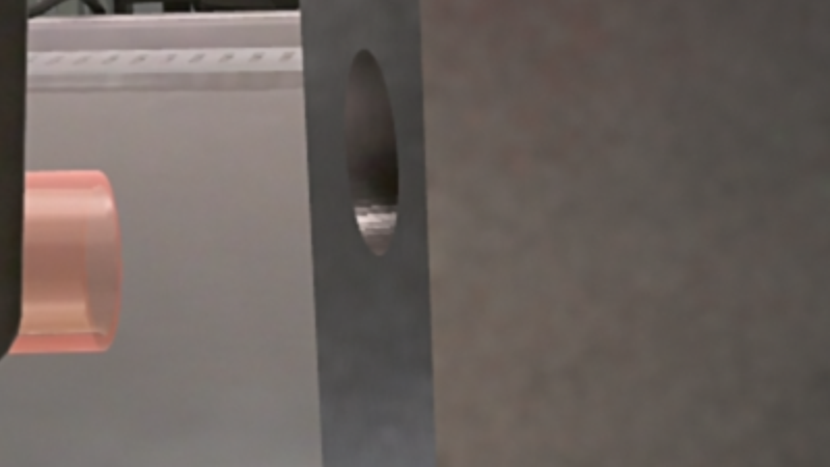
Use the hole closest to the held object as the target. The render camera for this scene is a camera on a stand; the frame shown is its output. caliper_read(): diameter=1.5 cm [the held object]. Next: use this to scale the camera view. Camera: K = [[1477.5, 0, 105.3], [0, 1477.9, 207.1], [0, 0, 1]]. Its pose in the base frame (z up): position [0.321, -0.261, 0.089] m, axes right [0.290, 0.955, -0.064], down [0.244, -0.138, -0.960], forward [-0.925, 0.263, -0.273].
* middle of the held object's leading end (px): [101, 261]
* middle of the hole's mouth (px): [369, 152]
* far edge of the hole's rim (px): [346, 157]
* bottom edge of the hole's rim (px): [378, 255]
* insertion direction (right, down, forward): [0.99, -0.08, 0.07]
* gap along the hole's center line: 22.9 mm
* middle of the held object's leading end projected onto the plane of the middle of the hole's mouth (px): [373, 237]
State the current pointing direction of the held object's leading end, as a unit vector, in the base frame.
[0.08, 0.99, -0.11]
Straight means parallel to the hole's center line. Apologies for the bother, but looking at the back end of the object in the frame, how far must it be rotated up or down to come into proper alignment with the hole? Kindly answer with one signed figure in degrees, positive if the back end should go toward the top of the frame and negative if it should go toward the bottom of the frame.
-4°
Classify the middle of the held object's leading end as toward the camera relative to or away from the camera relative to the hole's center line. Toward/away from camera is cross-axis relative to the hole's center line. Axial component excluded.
away
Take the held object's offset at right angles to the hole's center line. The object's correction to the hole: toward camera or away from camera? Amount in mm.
Toward camera, 1.4 mm.
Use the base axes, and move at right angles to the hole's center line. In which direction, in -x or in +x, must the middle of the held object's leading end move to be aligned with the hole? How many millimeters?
0.6 mm -x
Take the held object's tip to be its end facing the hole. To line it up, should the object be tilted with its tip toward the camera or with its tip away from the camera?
Tilt it 9° with its tip toward the camera.
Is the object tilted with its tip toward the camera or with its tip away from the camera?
It's tilted 9° with its tip away from the camera.
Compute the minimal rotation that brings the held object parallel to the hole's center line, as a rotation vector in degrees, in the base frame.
[6, -1, -8]
